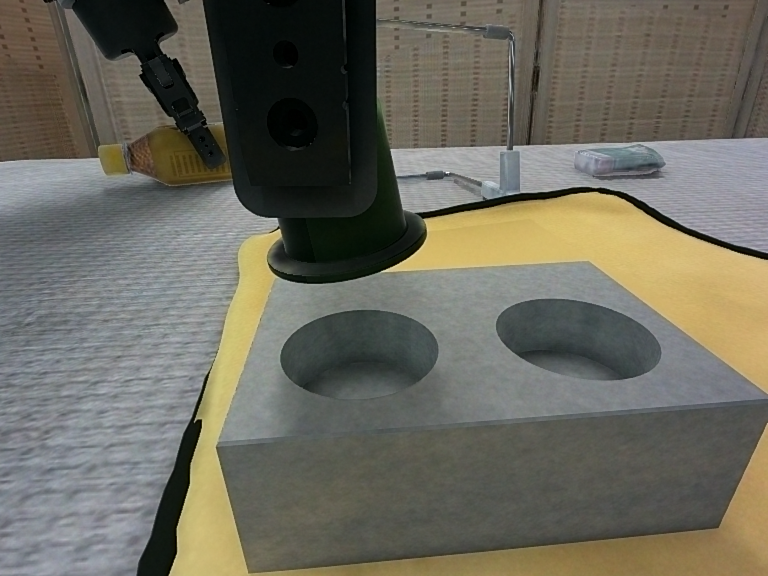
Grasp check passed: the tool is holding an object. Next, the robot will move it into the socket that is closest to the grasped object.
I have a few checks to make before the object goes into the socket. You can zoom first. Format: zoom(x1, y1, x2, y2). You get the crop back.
zoom(180, 170, 460, 450)
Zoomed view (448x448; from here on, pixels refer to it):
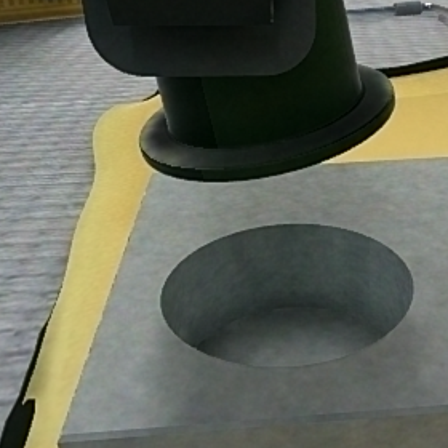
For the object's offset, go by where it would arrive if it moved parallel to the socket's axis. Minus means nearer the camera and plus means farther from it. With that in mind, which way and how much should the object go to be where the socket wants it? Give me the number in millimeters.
-2.9 mm
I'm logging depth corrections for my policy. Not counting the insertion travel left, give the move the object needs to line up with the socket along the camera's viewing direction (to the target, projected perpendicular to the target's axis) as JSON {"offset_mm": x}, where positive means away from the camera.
{"offset_mm": -2.9}
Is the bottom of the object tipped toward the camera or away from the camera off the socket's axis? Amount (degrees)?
Away, 3°
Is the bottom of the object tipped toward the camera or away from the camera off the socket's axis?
Away
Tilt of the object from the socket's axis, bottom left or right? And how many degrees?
Right, 9°
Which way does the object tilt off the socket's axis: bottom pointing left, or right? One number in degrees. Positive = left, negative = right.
-9
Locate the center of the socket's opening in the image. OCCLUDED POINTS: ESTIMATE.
[287, 283]
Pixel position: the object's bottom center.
[268, 120]
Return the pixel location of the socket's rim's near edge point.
[293, 366]
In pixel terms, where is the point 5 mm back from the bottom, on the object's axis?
[260, 85]
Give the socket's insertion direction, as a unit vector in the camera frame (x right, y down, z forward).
[0.02, 0.90, 0.43]
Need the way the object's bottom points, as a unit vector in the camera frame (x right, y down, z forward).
[0.17, 0.86, 0.48]
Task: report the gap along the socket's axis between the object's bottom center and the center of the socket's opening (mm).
24.3 mm
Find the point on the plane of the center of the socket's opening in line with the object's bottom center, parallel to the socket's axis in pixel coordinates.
[278, 273]
